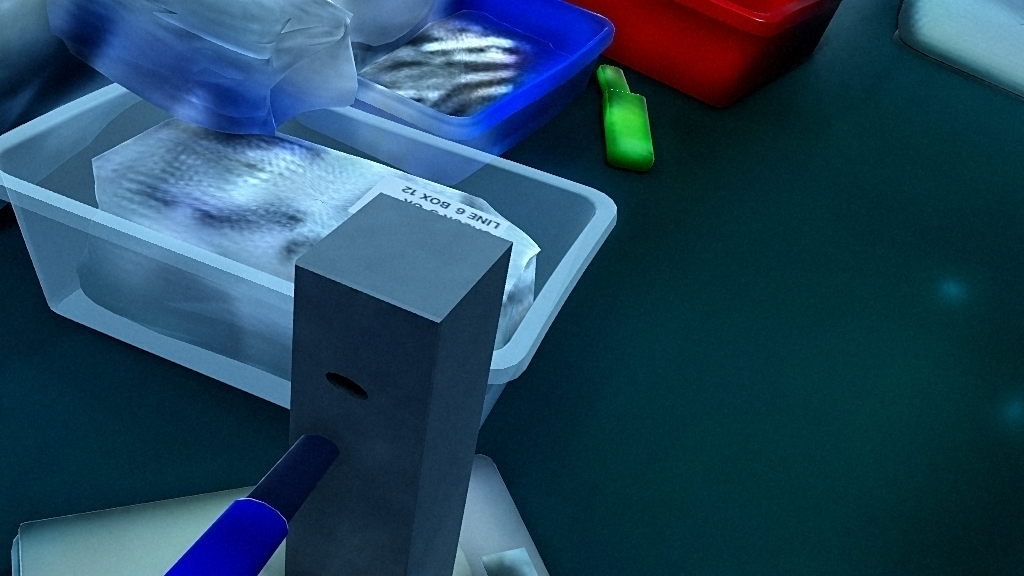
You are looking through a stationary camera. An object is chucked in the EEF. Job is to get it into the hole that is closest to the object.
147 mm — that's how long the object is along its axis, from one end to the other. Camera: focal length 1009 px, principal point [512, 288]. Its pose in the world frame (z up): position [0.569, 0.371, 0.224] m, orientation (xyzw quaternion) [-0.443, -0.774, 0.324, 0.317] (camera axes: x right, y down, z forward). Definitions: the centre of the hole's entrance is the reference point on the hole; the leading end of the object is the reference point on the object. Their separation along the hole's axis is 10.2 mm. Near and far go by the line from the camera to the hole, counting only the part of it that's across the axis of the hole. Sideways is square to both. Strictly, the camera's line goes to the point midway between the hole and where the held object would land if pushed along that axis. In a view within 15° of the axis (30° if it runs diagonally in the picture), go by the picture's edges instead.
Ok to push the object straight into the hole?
No. Tilt the object's back end 2 degrees to the left and 5 degrees further from the camera, pivoting on its leading end. Move the object 3.6 mm to the left and 1.0 mm nearer to the camera. Then push it straight in.

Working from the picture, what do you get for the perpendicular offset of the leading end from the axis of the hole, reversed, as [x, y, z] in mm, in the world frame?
[0.0, -2.9, 2.4]

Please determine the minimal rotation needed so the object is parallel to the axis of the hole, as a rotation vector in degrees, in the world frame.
[0, 4, -4]
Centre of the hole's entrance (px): [346, 386]
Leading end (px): [327, 437]
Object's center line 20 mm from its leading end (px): [262, 514]
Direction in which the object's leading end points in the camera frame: [0.33, -0.46, 0.83]
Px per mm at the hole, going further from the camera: 3.8
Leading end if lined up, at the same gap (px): [313, 420]
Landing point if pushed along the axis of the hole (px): [359, 402]
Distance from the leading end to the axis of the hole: 3.7 mm
